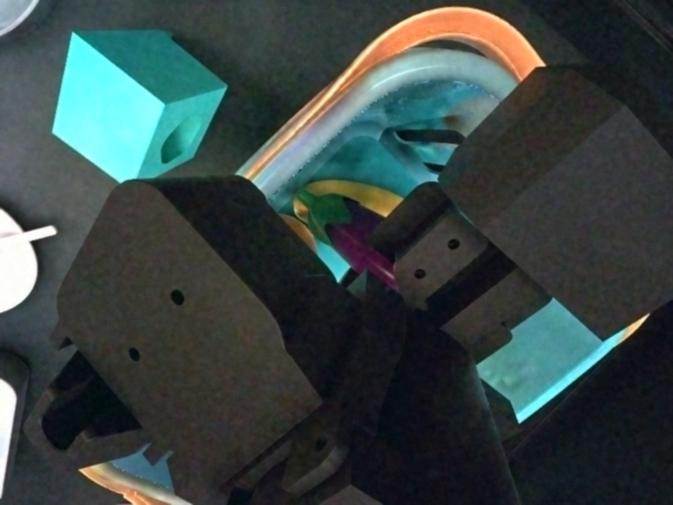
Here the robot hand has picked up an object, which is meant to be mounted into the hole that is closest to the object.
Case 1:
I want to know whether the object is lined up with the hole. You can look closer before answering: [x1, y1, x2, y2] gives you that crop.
[80, 20, 420, 360]
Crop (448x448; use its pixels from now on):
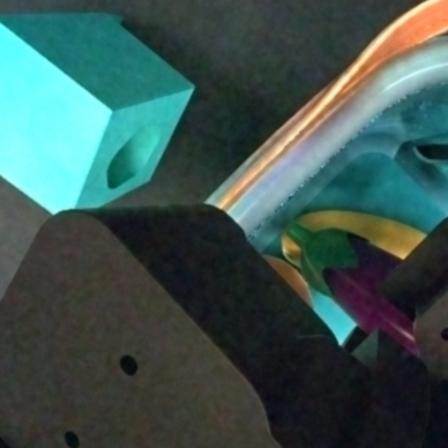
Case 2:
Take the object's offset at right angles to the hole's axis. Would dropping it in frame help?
Yes
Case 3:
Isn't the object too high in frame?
Yes
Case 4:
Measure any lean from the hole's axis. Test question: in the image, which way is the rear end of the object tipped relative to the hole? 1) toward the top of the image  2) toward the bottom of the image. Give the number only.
1
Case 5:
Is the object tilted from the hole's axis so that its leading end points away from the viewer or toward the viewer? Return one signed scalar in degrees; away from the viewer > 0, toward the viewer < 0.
1.0
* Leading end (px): (288, 227)
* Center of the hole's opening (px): (133, 156)
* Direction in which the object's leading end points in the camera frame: [-0.81, -0.57, -0.12]
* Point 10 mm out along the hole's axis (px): (156, 173)
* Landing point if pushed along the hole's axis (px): (156, 122)
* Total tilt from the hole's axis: 3.1°
